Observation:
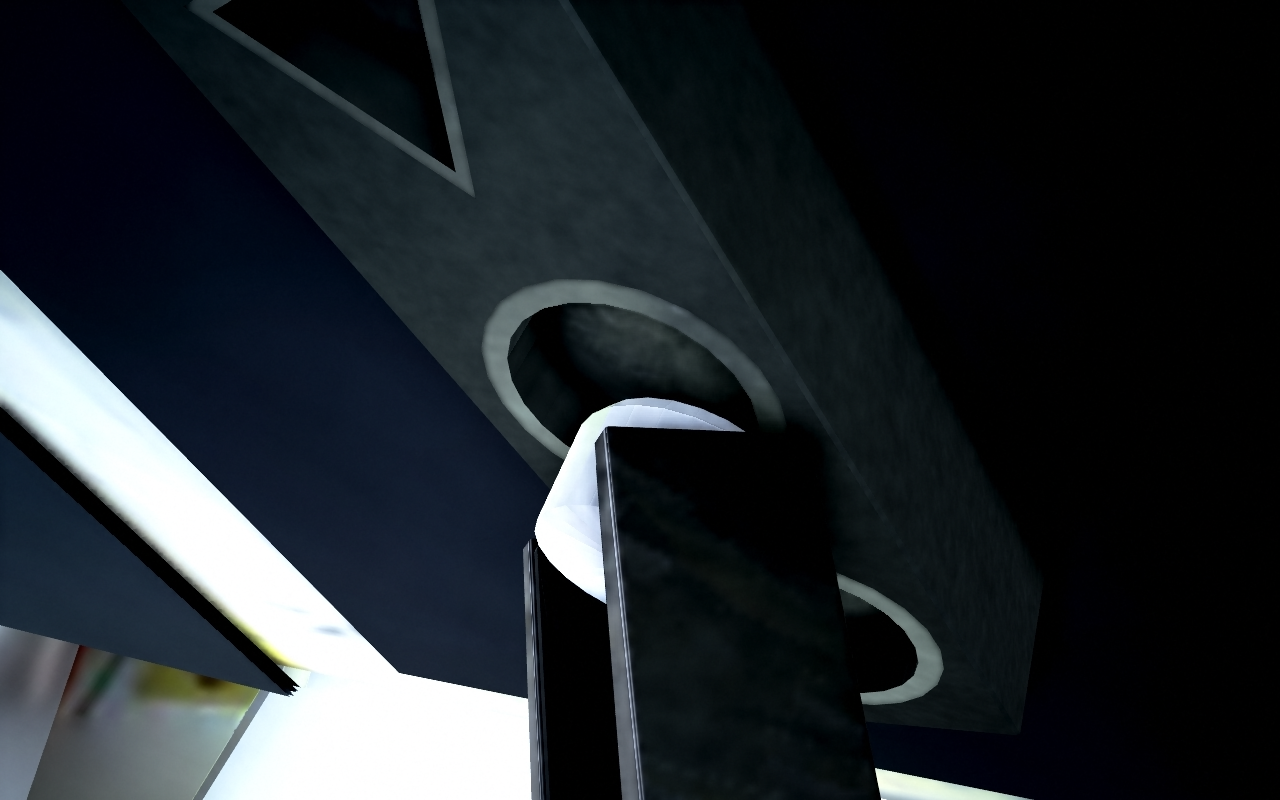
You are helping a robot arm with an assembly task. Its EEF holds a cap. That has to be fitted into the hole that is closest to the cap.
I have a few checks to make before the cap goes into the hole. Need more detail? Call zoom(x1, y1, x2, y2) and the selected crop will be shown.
zoom(300, 0, 1020, 720)
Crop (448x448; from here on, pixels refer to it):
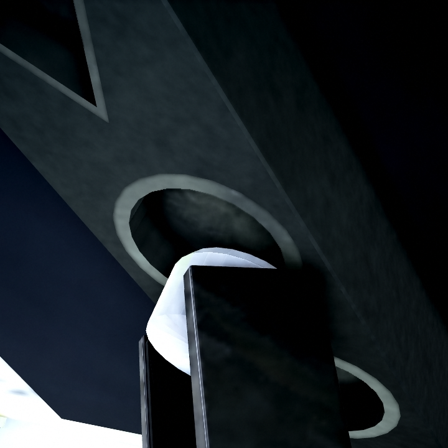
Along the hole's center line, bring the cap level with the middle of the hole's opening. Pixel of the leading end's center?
(245, 280)
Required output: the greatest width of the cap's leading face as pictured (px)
138 px
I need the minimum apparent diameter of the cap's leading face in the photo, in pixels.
68 px
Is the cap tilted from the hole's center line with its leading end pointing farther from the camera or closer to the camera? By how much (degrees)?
Closer, 4°
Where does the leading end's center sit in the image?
(242, 288)
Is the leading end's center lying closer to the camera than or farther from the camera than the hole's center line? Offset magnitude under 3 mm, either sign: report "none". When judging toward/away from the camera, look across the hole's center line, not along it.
Farther
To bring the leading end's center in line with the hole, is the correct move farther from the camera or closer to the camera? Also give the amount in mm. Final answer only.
Closer, 4.0 mm
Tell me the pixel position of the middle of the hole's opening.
(205, 249)
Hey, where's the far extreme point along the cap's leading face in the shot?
(227, 316)
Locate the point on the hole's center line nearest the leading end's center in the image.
(201, 257)
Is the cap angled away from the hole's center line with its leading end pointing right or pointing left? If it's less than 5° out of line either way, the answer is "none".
none
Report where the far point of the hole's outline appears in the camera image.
(189, 290)
